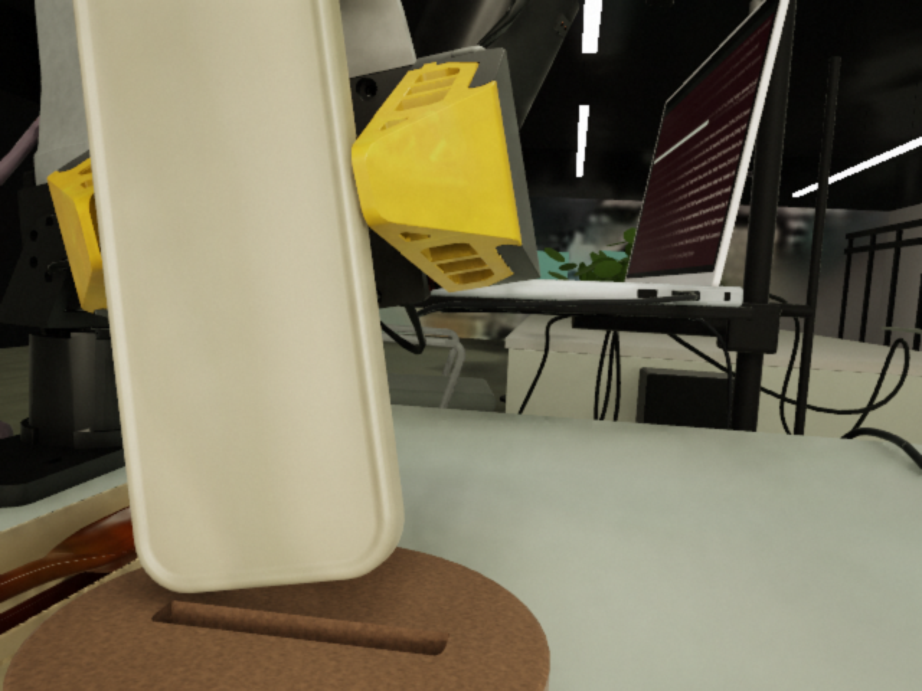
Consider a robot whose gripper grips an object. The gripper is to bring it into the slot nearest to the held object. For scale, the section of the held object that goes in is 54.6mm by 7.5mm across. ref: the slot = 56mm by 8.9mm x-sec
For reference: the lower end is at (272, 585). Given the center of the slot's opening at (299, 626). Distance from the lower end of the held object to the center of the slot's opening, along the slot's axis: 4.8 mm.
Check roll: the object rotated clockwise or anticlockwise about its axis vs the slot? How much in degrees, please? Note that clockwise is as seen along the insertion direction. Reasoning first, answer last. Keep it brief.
Across its lower end, its midline runs from (174, 593) to (375, 576)
Matched to the slot, that would run from (171, 595) to (377, 575)
So it's rolled about 3° clockwise
=> 3° clockwise

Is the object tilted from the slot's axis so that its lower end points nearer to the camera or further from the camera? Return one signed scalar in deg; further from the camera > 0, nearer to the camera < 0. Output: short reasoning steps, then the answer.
If it were straight, the object would be seen about 67° from end-on
It's seen about 76° from end-on
Its tail end leans 76 - 67 = 9° further from the camera, so its lower end points nearer to the camera
=> -9

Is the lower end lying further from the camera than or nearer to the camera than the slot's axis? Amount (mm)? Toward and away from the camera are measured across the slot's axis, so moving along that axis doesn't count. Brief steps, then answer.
Lower end at (272, 585), slot at (299, 626)
Gap along the axis ≈ 4.8 mm
Pushed straight in, it lands at (271, 608)
Its miss has a component of 19.4 px further from the camera
Scale that way ≈ 2.41 px/mm
Offset = 19.4 / 2.41 = 8.0 mm
=> 8.0 mm further

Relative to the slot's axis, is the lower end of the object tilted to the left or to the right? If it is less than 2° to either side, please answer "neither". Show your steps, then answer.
Lower end at (272, 585)
50 mm back along its center line: (242, 333)
If it were straight, that would be at (282, 332)
The difference has a component of 41.9 px to the left
At about 5.32 px/mm, that's 41.9 / 5.32 = 7.9 mm
Its tail end leans asin(7.9 / 50) = 9° that way, so its lower end points to the right
=> Right

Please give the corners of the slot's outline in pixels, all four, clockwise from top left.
(146, 620), (172, 600), (450, 633), (443, 656)

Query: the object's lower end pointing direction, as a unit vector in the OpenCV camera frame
[0.13, 0.99, -0.04]

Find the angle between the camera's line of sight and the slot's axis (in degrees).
64

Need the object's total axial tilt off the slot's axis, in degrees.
13
